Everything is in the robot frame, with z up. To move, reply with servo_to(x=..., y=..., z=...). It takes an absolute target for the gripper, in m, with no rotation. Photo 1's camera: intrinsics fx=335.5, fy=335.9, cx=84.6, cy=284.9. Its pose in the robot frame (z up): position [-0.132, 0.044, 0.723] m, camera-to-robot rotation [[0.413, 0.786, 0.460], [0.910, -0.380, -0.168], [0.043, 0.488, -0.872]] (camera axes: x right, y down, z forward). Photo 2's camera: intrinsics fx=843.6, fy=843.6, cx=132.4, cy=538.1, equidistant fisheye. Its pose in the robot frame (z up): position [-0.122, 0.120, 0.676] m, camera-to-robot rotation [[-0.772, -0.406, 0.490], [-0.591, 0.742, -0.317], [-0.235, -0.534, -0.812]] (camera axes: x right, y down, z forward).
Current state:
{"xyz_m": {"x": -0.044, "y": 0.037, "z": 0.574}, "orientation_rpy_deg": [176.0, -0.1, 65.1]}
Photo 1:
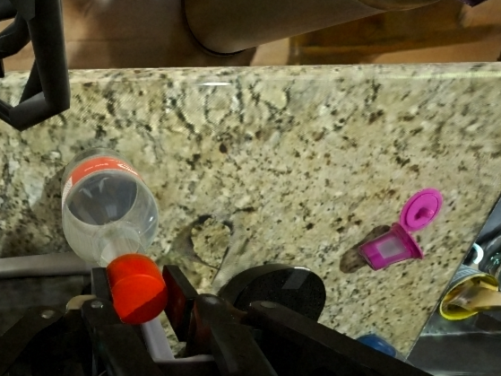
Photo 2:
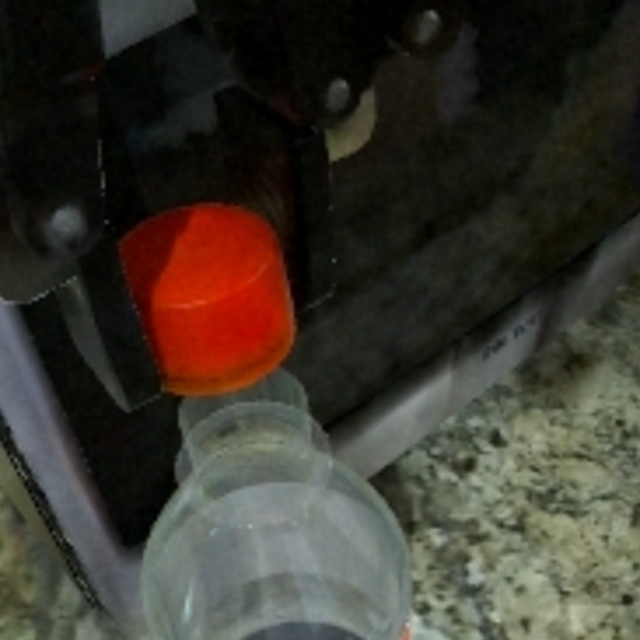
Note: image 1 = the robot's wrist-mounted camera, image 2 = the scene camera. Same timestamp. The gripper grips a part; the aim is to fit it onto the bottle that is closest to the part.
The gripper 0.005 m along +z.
servo_to(x=-0.044, y=0.037, z=0.579)
